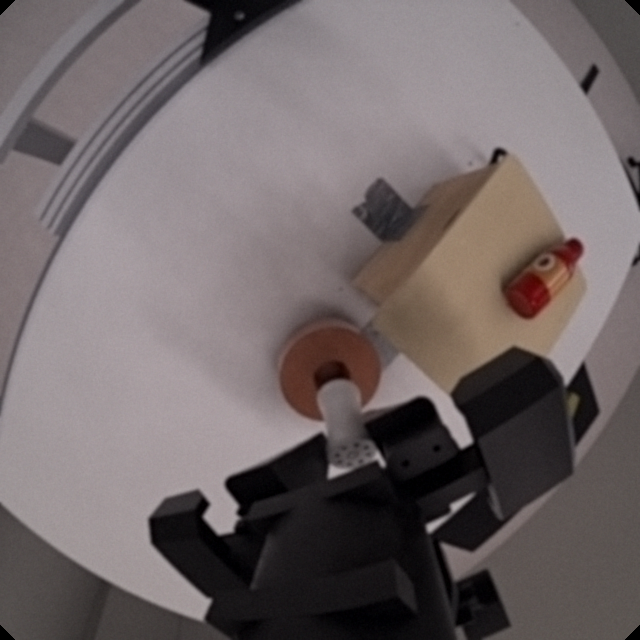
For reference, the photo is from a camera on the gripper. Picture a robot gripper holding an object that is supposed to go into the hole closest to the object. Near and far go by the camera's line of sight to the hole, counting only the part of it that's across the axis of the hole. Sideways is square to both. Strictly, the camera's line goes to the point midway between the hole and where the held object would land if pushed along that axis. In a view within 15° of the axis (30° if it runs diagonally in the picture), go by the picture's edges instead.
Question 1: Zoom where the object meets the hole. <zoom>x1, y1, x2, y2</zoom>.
<zoom>270, 330, 430, 490</zoom>
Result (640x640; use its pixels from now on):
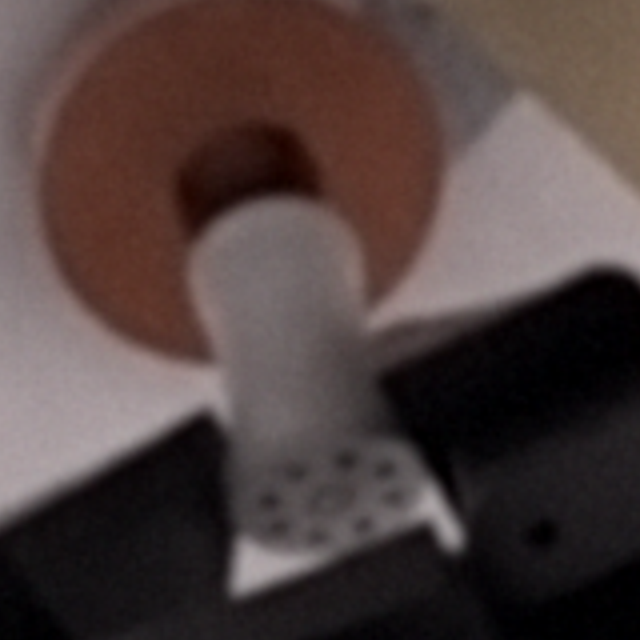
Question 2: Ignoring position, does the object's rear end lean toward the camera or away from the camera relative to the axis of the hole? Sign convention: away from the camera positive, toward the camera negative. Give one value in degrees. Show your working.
If it were straight, the object would be seen about 30° from end-on
It's seen about 42° from end-on
Its rear end leans 42 - 30 = 12° away from the camera, so its leading end points toward the camera
So: 12
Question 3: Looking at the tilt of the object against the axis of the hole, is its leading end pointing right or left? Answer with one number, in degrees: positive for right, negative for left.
7
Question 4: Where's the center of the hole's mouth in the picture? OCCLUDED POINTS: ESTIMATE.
(248, 192)
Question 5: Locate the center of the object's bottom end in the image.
(273, 261)
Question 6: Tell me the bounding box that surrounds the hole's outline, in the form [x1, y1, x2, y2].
[172, 120, 322, 260]
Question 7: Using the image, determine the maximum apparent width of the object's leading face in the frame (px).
168 px
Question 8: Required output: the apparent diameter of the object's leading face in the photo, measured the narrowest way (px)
123 px
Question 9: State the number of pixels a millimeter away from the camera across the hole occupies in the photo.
4.3
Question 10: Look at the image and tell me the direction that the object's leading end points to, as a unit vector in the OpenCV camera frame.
[-0.11, -0.45, 0.89]
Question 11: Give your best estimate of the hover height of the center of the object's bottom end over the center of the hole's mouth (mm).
35.3 mm
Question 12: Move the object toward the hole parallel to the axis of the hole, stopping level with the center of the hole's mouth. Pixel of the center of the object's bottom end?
(237, 184)
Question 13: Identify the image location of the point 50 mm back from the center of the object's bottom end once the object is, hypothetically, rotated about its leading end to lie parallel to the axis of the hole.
(344, 414)
